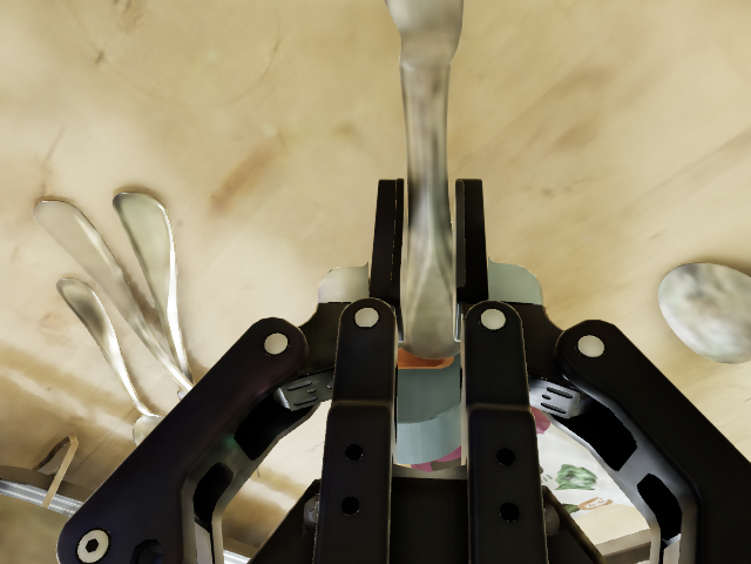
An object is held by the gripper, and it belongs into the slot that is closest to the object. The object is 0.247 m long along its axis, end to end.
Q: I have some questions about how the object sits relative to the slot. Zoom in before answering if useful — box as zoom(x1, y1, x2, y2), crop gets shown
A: zoom(320, 150, 600, 430)
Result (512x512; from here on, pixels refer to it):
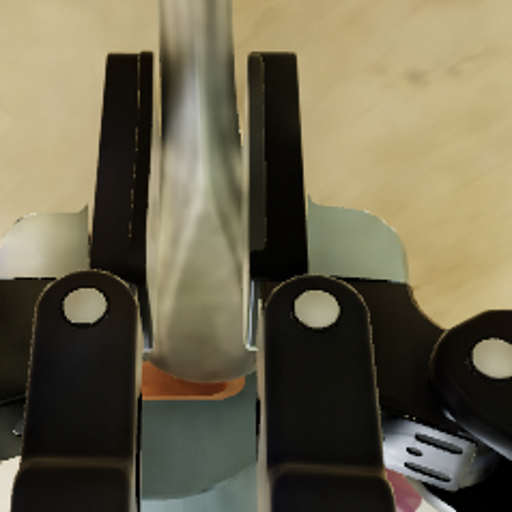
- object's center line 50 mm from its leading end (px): (202, 211)
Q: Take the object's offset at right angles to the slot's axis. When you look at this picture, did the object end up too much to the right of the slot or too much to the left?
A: right
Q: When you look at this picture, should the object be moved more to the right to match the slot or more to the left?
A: left
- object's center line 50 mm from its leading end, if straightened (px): (201, 190)
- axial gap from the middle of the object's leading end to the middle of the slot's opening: 0.4 mm
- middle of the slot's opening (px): (157, 379)
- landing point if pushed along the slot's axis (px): (208, 378)
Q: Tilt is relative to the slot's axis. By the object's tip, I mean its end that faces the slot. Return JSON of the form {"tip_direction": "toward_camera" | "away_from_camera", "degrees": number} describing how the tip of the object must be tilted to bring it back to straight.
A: {"tip_direction": "toward_camera", "degrees": 6}
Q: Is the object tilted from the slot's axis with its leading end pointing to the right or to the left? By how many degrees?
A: 0°
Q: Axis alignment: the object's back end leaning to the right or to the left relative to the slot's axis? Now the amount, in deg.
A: 0°
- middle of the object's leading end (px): (208, 377)
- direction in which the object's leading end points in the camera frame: [0.10, 0.64, 0.76]
